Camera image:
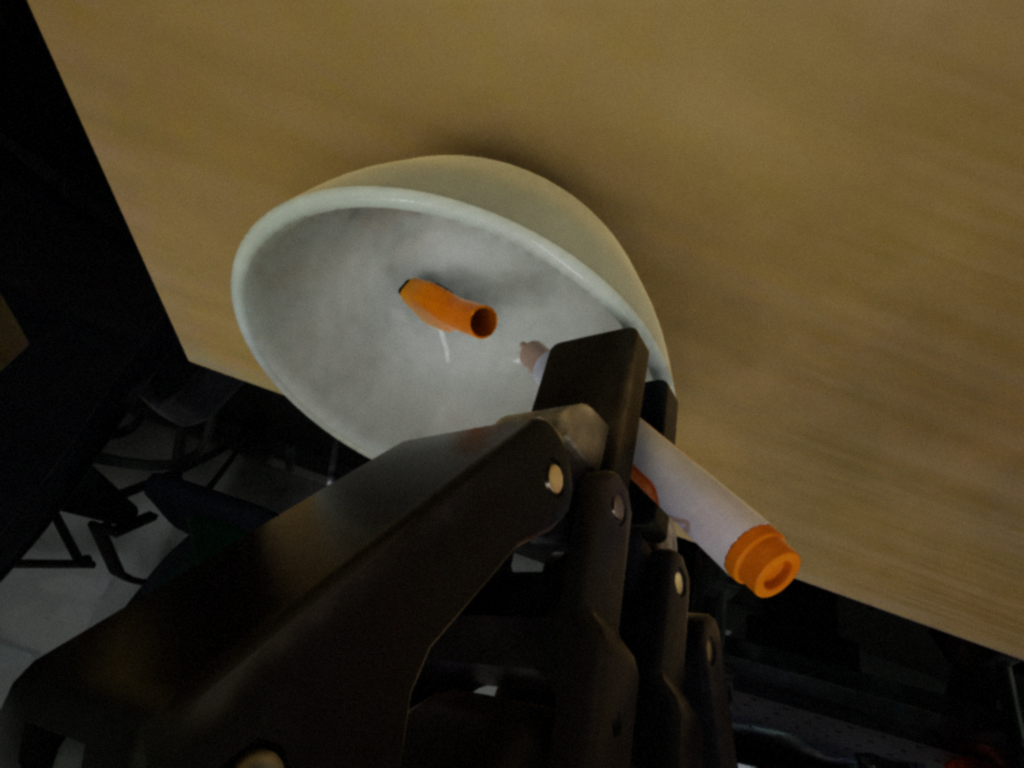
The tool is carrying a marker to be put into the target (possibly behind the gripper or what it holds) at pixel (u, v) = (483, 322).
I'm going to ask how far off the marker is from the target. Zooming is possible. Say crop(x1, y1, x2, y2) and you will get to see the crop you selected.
crop(460, 260, 580, 380)
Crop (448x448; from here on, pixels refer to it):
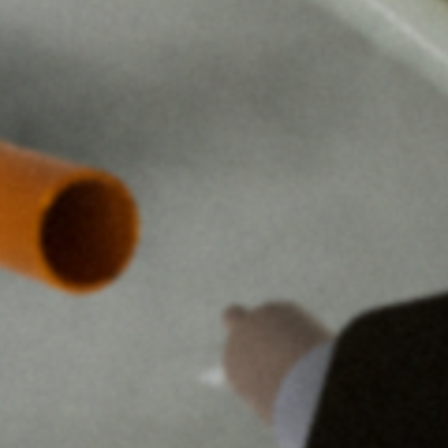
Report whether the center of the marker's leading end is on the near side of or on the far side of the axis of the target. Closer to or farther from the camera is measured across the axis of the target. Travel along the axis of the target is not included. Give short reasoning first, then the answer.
Leading end at [230, 313], target at [87, 232]
Gap along the axis ≈ 20.1 mm
Pushed straight in, it lands at [94, 266]
Its miss has a component of 17.0 px to the far side
Scale that way ≈ 10.33 px/mm
Offset = 17.0 / 10.33 = 1.6 mm
Final answer: far side
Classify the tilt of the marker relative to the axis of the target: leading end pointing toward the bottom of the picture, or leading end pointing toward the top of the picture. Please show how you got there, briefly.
Leading end at [230, 313]
10 mm back along its center line: [287, 366]
If it were straight, that would be at [309, 341]
The difference has a component of 31.0 px toward the bottom of the picture
At about 14.08 px/mm, that's 31.0 / 14.08 = 2.2 mm
Its tail end leans asin(2.2 / 10) = 13° that way, so its leading end points toward the top of the picture
Final answer: up
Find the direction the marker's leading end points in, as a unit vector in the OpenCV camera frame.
[-0.39, -0.43, 0.81]
